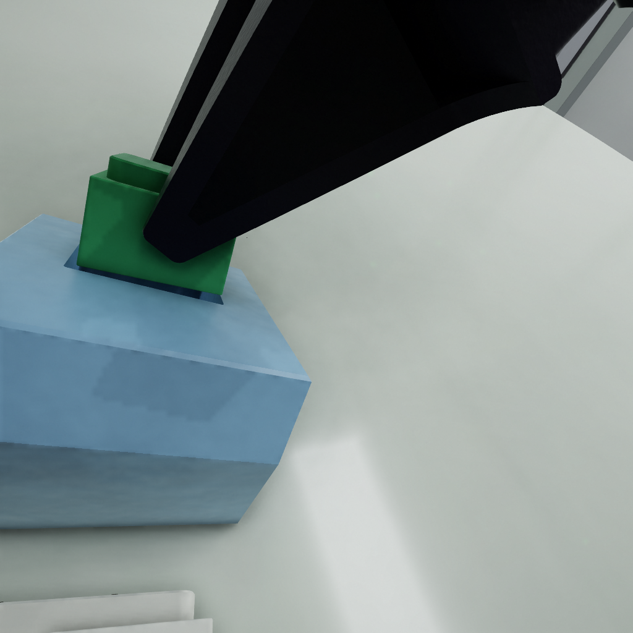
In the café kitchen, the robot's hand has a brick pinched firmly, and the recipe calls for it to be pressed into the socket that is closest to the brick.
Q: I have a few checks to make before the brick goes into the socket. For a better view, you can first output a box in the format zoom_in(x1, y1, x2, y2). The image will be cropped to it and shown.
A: zoom_in(0, 40, 360, 400)
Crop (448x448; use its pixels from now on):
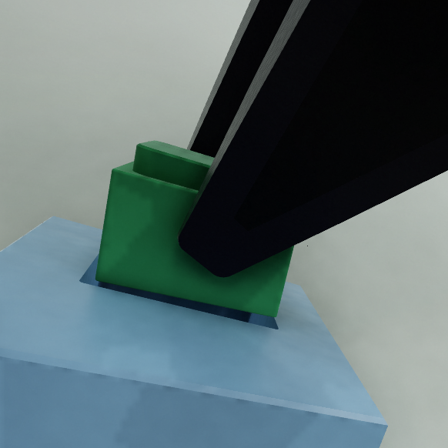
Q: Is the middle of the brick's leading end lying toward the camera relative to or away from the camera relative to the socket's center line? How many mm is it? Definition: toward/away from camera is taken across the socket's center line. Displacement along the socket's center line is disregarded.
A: 1 mm toward
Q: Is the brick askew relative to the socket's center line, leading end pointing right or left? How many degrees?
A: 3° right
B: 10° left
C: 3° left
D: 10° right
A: A
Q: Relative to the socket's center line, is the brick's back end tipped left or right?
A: left
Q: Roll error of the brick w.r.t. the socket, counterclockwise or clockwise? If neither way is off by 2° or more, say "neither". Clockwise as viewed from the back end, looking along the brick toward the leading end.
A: clockwise
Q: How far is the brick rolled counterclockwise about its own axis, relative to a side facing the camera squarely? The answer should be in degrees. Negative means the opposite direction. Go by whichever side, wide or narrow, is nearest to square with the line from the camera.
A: 0
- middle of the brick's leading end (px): (195, 278)
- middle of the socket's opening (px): (187, 282)
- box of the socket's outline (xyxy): [78, 240, 279, 330]
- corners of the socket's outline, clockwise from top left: (108, 240), (260, 282), (279, 330), (78, 281)
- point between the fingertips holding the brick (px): (189, 239)
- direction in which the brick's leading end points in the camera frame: [-0.30, 0.91, 0.28]
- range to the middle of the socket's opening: 12.0 cm
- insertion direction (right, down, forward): [-0.35, 0.90, 0.25]
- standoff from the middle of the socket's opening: 2 mm
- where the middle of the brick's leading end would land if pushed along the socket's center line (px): (193, 285)
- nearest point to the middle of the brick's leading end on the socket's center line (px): (189, 275)
